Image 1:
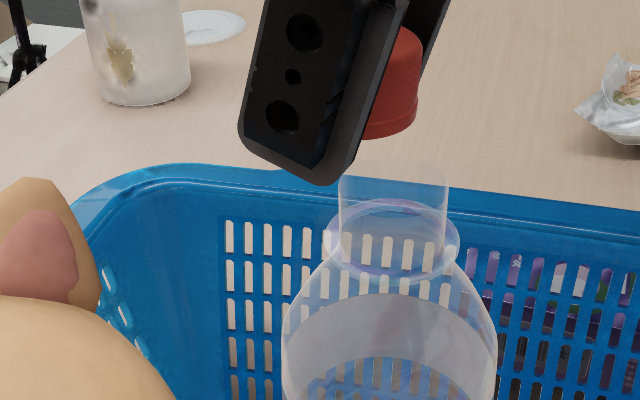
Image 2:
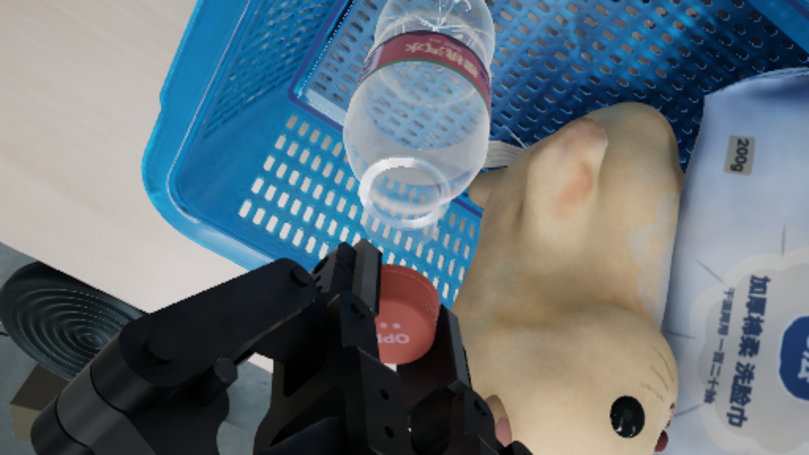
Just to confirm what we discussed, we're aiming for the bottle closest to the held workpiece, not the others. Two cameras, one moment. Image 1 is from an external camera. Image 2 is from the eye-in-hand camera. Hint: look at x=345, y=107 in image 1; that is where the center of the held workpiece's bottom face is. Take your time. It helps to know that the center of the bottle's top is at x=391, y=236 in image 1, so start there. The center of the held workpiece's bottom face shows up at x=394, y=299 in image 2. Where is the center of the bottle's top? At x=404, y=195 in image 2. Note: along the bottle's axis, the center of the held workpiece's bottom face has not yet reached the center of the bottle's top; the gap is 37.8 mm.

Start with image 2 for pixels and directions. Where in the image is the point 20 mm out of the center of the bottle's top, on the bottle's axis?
x=396, y=233
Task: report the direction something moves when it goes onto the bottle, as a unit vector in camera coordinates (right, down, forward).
[0.12, -0.65, 0.75]
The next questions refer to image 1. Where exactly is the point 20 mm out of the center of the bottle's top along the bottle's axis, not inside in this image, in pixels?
x=393, y=165
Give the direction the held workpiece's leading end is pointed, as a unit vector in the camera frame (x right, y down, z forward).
[-0.05, 0.84, 0.54]
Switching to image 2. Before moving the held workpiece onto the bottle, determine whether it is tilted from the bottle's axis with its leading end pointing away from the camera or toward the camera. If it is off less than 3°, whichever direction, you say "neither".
away
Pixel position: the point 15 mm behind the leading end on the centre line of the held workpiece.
x=386, y=333
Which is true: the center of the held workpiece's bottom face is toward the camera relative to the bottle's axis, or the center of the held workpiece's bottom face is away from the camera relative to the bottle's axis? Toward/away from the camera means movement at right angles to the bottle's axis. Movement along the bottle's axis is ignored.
away
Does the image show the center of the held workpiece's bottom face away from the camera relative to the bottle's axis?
yes
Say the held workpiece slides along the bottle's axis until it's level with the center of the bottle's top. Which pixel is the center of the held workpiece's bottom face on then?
x=408, y=222
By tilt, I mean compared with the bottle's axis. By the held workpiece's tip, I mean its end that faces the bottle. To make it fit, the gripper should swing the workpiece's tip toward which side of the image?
Left
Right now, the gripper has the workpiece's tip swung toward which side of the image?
Right
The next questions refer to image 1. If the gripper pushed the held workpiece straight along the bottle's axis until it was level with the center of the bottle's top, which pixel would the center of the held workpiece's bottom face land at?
x=346, y=251
